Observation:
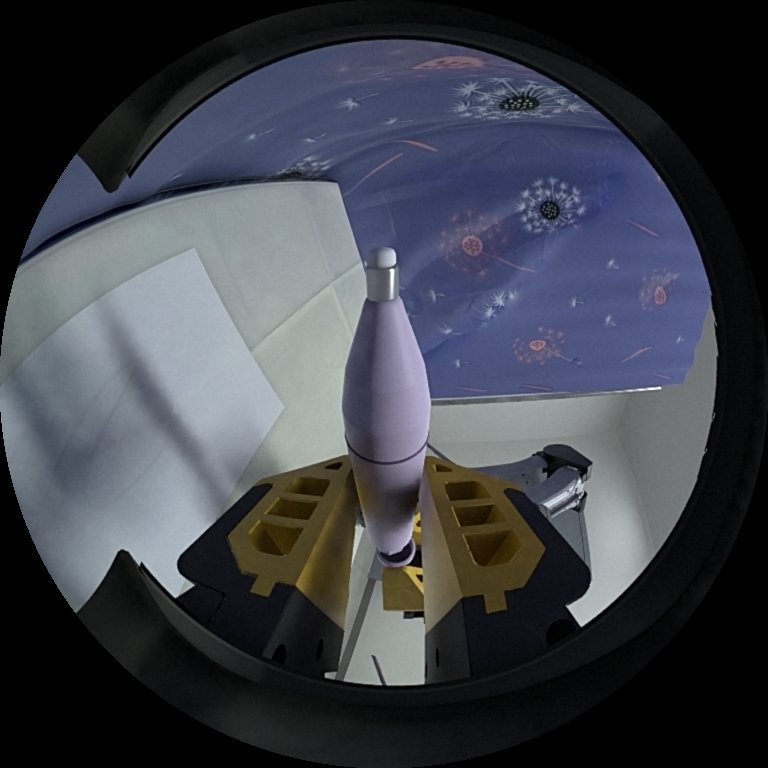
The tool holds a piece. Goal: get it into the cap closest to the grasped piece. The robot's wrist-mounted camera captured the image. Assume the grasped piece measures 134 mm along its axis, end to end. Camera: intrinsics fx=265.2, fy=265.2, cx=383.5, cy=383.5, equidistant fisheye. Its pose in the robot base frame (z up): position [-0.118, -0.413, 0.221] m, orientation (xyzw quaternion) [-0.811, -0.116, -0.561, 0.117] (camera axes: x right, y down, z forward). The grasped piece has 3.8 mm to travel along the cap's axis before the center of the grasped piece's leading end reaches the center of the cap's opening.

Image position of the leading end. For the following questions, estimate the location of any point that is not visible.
(390, 540)
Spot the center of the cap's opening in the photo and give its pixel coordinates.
(395, 547)
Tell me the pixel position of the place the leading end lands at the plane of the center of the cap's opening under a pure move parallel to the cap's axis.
(390, 541)
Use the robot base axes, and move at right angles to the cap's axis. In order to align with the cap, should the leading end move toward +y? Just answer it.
No
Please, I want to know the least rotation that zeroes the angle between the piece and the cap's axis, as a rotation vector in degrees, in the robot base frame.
[1, 0, 5]
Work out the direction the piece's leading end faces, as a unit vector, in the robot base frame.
[0.80, -0.55, -0.23]
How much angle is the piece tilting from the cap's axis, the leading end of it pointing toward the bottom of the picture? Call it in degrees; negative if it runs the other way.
4.8
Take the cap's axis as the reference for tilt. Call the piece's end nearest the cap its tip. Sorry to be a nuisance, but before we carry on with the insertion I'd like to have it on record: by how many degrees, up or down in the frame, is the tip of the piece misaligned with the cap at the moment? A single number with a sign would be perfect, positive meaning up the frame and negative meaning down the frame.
-4.8°
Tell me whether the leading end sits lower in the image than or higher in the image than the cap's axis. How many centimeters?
Higher, 0.31 cm
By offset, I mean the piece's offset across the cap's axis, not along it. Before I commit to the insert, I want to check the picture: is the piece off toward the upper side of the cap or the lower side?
It's off toward the upper side in the picture.
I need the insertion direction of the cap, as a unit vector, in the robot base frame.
[0.84, -0.48, -0.25]
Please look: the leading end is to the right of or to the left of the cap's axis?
Left
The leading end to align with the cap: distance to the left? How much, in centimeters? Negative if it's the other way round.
-0.29
